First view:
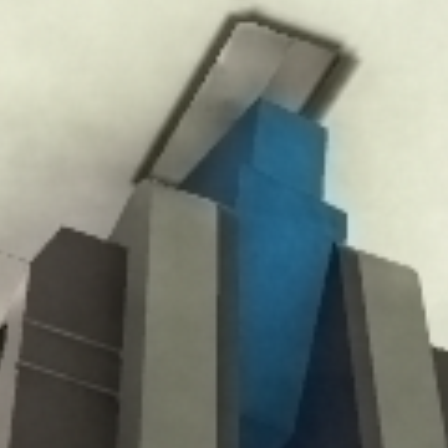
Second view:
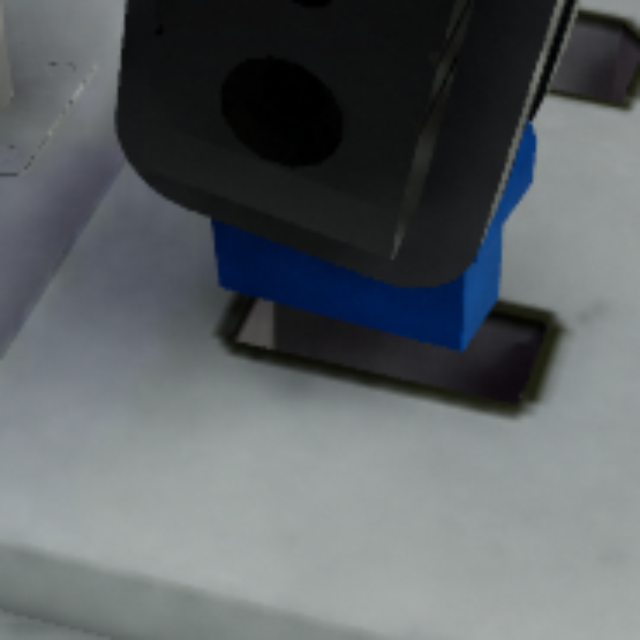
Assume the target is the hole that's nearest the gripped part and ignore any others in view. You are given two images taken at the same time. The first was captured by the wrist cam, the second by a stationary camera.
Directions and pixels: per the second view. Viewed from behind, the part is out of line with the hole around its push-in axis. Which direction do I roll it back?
Counterclockwise
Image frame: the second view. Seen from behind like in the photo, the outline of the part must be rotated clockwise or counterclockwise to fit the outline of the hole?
counterclockwise
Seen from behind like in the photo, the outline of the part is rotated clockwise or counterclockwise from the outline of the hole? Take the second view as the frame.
clockwise
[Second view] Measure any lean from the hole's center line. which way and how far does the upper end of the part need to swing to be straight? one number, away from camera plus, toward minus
-2°
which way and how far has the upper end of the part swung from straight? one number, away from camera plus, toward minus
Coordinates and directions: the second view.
+2°
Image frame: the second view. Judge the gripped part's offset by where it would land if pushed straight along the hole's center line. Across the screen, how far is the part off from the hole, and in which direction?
2.2 mm to the left
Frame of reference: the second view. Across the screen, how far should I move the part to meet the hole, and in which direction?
2.2 mm to the right
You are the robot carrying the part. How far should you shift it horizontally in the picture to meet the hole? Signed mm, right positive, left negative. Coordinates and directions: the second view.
+2.2 mm
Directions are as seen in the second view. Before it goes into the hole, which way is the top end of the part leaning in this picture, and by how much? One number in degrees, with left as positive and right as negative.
3°
